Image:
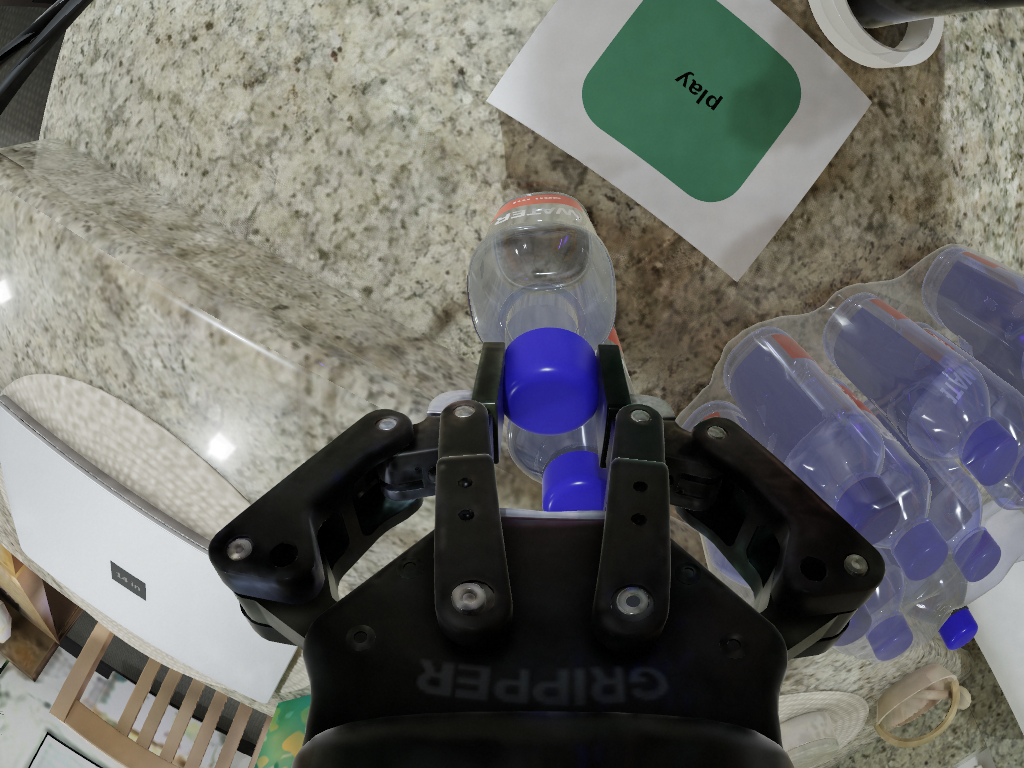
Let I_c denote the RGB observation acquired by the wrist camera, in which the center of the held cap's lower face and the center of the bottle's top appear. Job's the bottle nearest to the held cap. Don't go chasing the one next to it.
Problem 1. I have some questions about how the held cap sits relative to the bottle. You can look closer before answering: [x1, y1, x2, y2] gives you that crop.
[480, 260, 650, 430]
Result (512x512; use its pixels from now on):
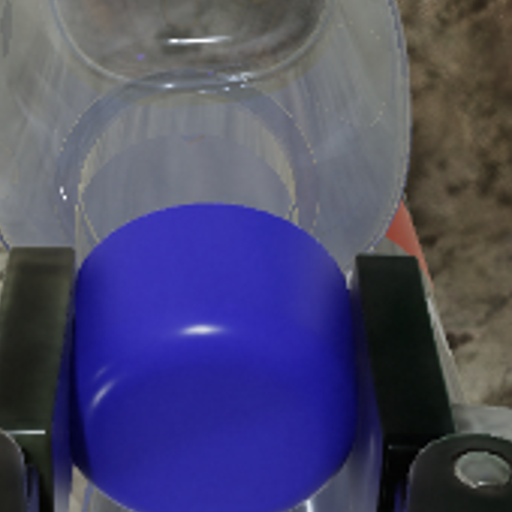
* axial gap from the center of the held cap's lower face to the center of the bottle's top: 6.5 mm
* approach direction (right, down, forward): [0.06, -0.47, 0.88]
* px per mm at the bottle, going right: 9.0
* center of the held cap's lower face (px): [209, 314]

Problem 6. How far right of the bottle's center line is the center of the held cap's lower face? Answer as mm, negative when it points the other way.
+2.6

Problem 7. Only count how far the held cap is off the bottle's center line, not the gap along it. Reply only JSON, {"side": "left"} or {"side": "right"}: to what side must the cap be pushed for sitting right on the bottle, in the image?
{"side": "left"}
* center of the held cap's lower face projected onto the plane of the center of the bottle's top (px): [209, 289]
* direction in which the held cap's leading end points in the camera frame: [0.05, -0.69, 0.73]

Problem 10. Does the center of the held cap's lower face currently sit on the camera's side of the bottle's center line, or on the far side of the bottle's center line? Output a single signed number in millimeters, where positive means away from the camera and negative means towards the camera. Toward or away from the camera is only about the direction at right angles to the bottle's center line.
+5.9

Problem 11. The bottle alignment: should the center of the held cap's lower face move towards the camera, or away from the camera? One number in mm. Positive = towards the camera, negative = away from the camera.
+5.9

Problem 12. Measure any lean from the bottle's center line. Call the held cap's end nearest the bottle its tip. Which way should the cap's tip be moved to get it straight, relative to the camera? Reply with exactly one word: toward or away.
away

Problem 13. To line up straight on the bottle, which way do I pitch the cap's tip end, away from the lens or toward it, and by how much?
Away from the lens, 16°
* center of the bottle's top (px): [185, 241]
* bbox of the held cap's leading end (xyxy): [68, 200, 351, 415]
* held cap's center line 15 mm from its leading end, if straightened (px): [210, 379]
